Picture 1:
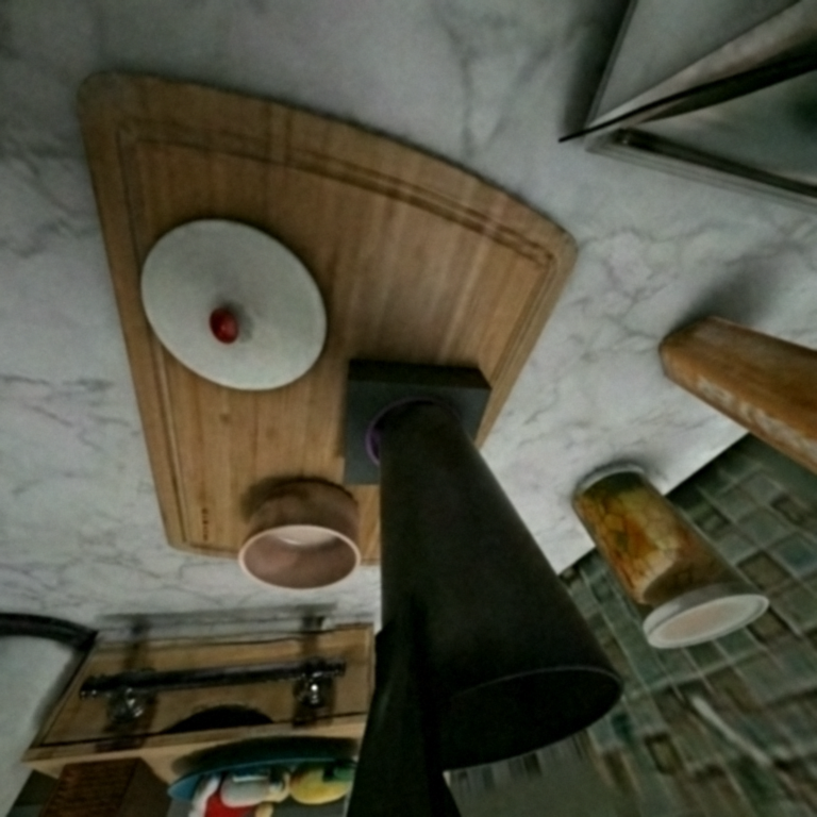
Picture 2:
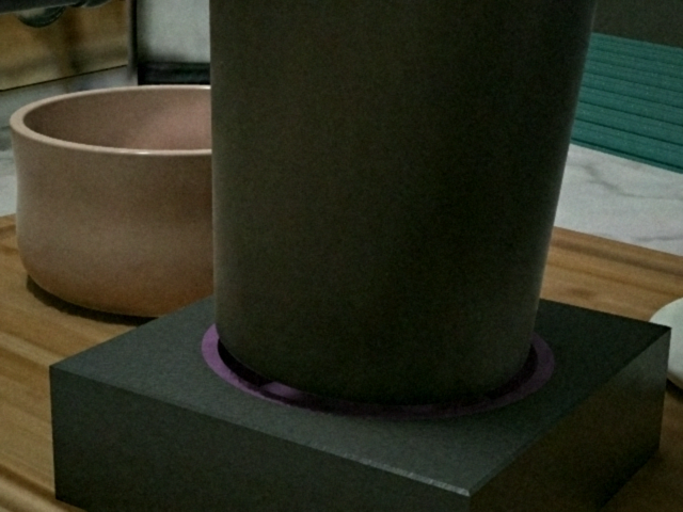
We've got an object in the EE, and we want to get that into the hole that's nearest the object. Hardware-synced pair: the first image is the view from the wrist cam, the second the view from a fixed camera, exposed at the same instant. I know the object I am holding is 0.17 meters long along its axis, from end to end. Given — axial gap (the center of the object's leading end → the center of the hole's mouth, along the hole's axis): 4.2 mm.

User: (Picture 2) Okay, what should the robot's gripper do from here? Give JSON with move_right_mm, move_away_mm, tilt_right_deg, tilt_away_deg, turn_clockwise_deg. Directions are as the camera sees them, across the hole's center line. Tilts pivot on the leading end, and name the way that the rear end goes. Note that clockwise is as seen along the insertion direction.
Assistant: {"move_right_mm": 1.5, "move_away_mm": 4.8, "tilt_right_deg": -3, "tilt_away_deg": 3, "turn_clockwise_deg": 0}
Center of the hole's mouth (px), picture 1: [414, 439]
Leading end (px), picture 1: [421, 442]
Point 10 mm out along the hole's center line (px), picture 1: [416, 448]
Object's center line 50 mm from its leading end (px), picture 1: [435, 486]
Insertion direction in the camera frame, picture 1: [-0.11, -0.56, 0.82]
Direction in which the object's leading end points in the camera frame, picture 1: [-0.14, -0.51, 0.85]
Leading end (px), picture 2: [370, 337]
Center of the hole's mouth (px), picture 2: [376, 346]
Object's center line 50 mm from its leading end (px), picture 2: [387, 127]
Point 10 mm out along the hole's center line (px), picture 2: [378, 306]
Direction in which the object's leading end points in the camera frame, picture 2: [-0.07, 0.93, 0.36]
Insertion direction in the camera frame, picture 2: [-0.02, 0.95, 0.31]
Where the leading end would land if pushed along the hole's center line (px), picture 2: [369, 354]
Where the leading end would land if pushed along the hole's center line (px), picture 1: [421, 439]
